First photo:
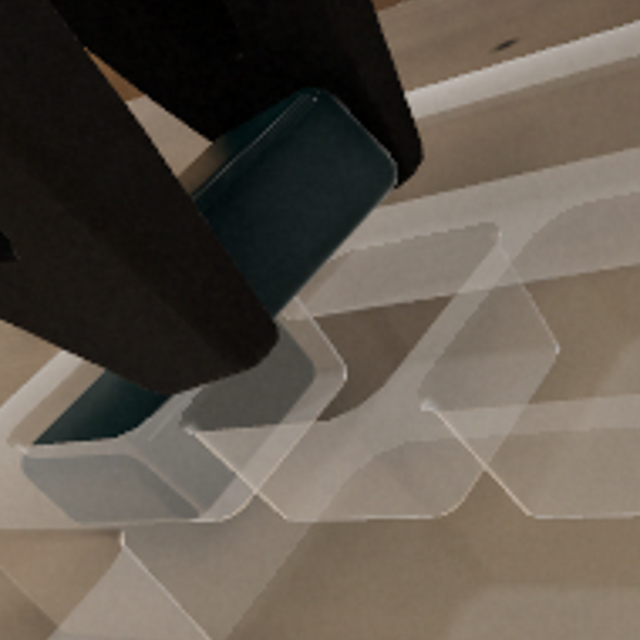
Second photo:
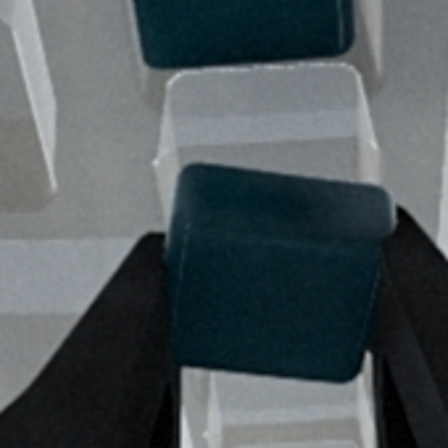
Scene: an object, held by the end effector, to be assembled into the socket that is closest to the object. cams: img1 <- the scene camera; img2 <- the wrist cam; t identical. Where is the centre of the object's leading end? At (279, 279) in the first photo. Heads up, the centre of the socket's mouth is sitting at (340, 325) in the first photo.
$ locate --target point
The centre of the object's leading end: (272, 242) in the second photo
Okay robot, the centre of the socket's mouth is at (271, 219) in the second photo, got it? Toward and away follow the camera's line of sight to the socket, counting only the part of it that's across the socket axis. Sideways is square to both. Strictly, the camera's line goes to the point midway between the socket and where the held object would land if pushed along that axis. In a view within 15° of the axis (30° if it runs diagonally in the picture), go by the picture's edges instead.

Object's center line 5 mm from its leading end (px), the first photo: (231, 234)
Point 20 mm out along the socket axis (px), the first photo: (174, 115)
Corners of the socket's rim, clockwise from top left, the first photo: (327, 257), (512, 219), (357, 416), (165, 432)
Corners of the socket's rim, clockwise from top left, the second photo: (149, 149), (382, 136), (378, 277), (174, 289)
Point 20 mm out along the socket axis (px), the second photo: (280, 385)
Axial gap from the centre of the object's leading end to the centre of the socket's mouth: 5.1 mm
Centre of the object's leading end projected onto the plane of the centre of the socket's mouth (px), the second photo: (270, 203)
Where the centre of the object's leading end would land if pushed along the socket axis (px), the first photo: (318, 328)
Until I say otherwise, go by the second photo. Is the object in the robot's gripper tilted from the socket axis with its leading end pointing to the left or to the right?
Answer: Right
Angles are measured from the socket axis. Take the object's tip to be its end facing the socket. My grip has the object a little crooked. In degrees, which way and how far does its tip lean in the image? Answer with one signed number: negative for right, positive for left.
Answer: -3°
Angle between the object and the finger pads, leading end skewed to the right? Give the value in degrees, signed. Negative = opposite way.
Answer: 2
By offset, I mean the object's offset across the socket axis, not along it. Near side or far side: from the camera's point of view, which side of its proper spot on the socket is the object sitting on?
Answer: Near side
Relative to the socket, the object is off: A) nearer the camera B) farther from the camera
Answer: A
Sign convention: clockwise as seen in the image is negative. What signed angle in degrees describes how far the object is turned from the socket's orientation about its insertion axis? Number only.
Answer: -11
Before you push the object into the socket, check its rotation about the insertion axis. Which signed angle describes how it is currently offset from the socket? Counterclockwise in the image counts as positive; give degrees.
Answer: -11°
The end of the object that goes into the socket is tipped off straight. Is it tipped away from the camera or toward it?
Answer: away
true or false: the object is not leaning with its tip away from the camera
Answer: false
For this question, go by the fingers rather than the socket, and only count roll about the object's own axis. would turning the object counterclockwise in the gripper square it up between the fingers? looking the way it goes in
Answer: yes
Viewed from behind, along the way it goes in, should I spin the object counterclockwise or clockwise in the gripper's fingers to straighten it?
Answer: counterclockwise
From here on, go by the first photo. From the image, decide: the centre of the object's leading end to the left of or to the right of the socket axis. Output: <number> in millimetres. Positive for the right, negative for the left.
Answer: -1.5
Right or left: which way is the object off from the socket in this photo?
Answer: It's off to the left.
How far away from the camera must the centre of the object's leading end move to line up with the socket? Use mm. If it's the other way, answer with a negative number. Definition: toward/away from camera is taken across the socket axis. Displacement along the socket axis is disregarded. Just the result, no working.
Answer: -2.3
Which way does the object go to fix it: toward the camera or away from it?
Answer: Toward the camera, 2.3 mm.
